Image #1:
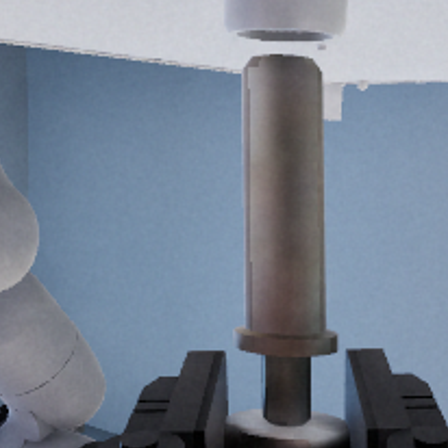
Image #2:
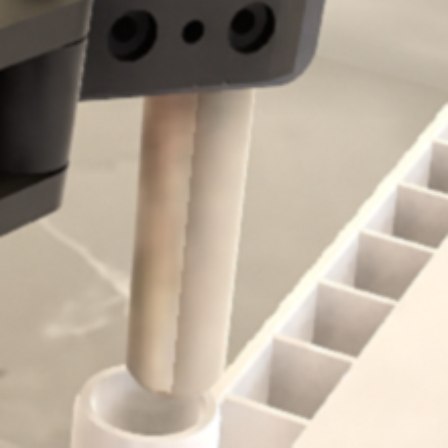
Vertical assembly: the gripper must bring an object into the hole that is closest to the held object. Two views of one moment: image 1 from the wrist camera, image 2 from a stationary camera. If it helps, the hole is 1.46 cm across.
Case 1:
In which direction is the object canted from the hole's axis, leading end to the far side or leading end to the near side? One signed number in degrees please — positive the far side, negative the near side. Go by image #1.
0
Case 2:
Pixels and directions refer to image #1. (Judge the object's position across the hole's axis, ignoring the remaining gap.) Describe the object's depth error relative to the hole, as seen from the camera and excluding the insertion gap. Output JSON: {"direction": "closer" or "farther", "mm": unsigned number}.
{"direction": "farther", "mm": 3}
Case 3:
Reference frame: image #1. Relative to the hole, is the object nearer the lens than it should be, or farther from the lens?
Farther
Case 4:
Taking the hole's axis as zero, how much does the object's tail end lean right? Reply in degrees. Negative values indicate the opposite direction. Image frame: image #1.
0
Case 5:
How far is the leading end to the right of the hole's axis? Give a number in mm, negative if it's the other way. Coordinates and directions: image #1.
0
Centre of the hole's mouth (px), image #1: (284, 36)
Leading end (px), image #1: (282, 56)
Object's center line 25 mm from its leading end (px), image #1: (279, 203)
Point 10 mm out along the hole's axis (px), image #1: (283, 97)
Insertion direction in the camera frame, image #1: [0.03, -0.99, -0.15]
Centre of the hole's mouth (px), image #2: (148, 401)
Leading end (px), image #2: (171, 379)
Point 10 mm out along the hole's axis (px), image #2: (153, 340)
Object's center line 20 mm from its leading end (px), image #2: (183, 253)
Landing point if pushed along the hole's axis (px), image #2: (169, 398)
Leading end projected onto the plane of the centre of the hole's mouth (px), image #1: (282, 38)
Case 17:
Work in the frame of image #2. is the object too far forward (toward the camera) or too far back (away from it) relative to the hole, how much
too far back, 1 mm
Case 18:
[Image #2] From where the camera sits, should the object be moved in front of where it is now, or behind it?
in front
